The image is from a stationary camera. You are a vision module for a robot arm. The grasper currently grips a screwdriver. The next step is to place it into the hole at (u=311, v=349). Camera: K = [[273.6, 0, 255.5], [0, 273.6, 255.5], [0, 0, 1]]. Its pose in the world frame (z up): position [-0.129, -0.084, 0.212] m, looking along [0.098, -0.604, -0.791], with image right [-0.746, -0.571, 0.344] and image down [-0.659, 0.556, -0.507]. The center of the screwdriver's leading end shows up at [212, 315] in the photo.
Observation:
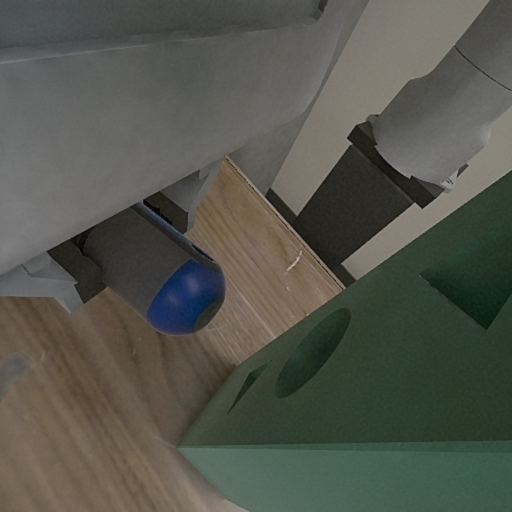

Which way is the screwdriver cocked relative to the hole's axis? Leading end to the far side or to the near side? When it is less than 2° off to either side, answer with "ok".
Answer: Near side
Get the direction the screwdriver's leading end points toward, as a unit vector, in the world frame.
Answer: [-0.99, 0.00, 0.12]
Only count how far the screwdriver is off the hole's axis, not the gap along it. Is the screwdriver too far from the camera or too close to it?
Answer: Too far from the camera, by 18.0 mm.
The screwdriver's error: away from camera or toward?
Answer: Away from the camera.
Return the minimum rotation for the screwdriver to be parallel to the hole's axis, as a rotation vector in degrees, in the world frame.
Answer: [0, -7, 0]
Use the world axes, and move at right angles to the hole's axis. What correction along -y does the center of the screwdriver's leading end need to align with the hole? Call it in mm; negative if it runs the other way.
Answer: 4.6
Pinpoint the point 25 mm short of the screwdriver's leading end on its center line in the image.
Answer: [165, 275]
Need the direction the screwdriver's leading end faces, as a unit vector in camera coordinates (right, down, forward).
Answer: [0.78, 0.59, -0.19]
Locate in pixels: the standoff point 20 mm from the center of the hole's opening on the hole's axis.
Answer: [263, 306]
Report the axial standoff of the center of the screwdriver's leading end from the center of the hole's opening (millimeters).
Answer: 31.1
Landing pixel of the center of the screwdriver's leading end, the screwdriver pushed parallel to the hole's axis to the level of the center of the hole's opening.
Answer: [274, 373]
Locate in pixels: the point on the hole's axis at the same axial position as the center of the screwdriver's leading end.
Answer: [237, 283]
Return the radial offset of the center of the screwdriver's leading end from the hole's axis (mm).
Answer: 22.7
